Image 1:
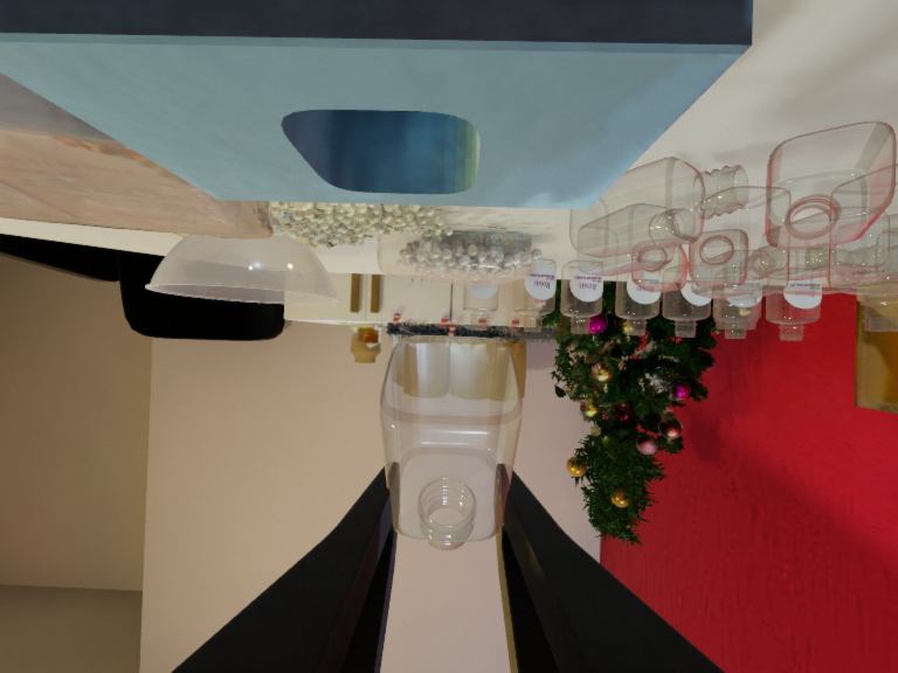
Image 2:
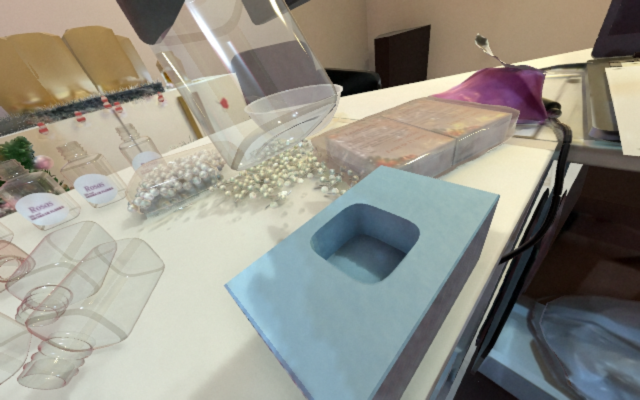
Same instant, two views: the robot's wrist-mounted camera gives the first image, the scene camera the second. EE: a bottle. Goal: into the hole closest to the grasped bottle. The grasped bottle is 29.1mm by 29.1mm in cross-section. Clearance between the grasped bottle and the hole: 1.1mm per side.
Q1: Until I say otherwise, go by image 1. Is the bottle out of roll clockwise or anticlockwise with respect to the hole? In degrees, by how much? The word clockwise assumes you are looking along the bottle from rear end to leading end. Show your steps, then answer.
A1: Across its leading end, its midline runs from (386, 366) to (518, 370)
Matched to the hole, that would run from (386, 365) to (518, 371)
So it's rolled about 1° clockwise
Final answer: Clockwise, 1 degree
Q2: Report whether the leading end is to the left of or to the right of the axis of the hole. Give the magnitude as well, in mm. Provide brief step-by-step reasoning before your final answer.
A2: Leading end at (452, 368), hole at (391, 161)
Gap along the axis ≈ 37.6 mm
Pushed straight in, it lands at (458, 190)
Its miss has a component of 67.5 px to the right
Scale that way ≈ 5.15 px/mm
Offset = 67.5 / 5.15 = 13.1 mm
Final answer: Right, 13.1 mm
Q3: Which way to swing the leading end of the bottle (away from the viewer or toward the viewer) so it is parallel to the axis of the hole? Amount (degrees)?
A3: Away, 34 degrees
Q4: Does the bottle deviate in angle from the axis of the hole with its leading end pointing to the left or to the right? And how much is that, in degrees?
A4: Left, 2 degrees
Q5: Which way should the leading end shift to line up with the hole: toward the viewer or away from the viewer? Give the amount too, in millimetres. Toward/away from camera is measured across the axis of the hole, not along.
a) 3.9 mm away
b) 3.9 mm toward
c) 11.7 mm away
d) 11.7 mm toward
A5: d
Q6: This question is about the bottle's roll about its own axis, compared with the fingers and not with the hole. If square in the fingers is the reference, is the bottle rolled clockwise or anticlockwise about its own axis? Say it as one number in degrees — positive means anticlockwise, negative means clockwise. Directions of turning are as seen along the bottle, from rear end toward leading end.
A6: +1
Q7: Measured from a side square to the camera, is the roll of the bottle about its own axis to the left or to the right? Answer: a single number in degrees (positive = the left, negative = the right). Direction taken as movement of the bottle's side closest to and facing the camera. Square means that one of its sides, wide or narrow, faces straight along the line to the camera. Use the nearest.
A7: 0
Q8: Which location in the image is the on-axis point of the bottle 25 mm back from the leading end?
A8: (449, 448)
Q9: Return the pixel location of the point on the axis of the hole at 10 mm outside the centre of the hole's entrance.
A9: (389, 216)
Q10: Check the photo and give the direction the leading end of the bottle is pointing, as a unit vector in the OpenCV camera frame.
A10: [0.03, -0.83, -0.56]
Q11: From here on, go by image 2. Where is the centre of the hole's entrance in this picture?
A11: (363, 235)
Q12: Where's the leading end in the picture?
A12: (286, 141)
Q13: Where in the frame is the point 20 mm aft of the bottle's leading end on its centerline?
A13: (243, 73)
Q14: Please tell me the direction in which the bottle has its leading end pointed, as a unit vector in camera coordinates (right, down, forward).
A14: [0.53, 0.84, 0.10]
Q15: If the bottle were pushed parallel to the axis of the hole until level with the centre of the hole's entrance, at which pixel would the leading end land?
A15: (313, 240)
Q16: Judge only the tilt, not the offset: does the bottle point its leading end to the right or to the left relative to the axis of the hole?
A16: Right
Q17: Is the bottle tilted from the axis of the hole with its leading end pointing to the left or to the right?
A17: Right
